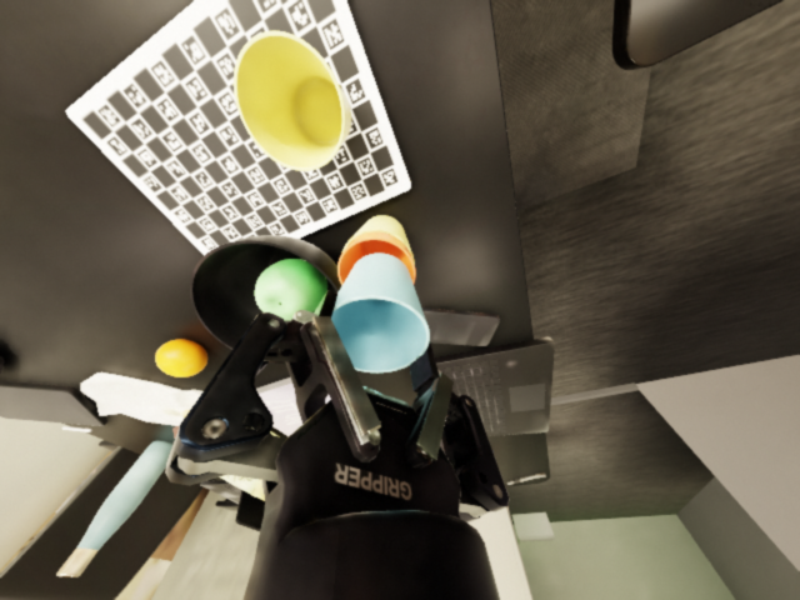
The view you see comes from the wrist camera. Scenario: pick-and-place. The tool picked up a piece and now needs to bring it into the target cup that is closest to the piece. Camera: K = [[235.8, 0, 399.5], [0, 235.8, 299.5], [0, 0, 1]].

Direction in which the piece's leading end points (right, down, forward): [-0.02, -0.61, 0.79]
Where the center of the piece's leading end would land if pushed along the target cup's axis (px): [381, 276]

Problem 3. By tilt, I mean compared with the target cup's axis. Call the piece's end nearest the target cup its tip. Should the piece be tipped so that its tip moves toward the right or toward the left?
Its tip should move toward the right.

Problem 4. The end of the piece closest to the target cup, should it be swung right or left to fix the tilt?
It should be swung right.
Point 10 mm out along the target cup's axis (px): [375, 280]

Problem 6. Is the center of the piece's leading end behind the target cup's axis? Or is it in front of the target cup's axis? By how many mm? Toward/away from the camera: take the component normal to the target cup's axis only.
Behind, 0.5 mm
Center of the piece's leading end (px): [380, 279]
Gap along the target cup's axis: 5.5 mm

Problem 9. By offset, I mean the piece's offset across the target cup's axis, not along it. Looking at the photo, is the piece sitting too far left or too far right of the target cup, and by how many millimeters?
Too far right, 4.5 mm

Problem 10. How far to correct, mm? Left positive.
4.5 mm
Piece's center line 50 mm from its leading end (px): [377, 312]
